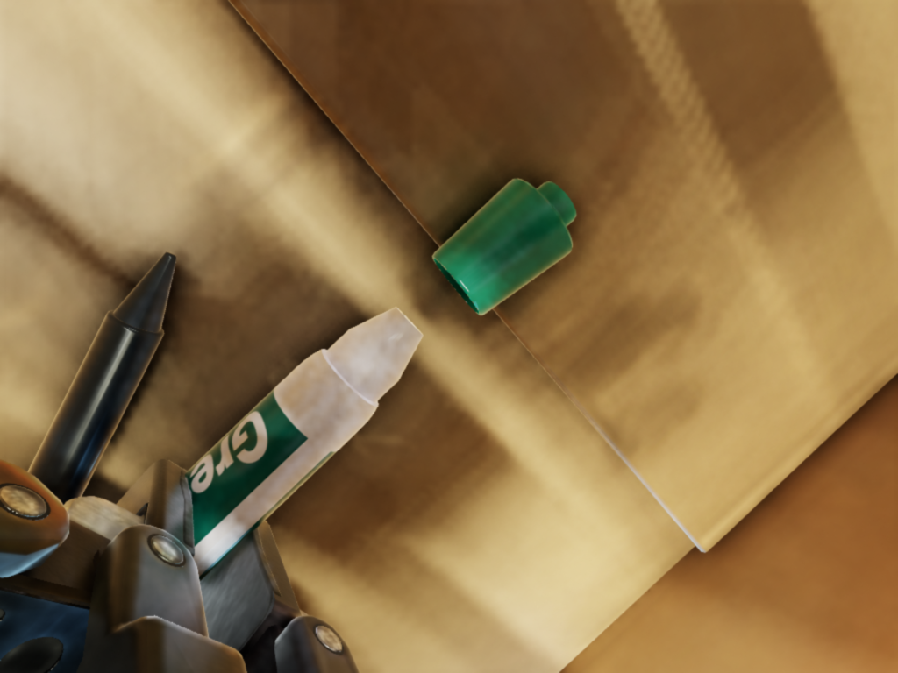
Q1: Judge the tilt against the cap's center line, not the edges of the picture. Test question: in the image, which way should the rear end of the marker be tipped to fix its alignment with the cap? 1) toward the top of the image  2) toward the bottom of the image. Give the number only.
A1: 1
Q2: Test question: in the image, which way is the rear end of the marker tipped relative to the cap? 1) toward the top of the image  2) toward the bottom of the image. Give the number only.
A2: 2
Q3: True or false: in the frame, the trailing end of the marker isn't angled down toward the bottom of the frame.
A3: False
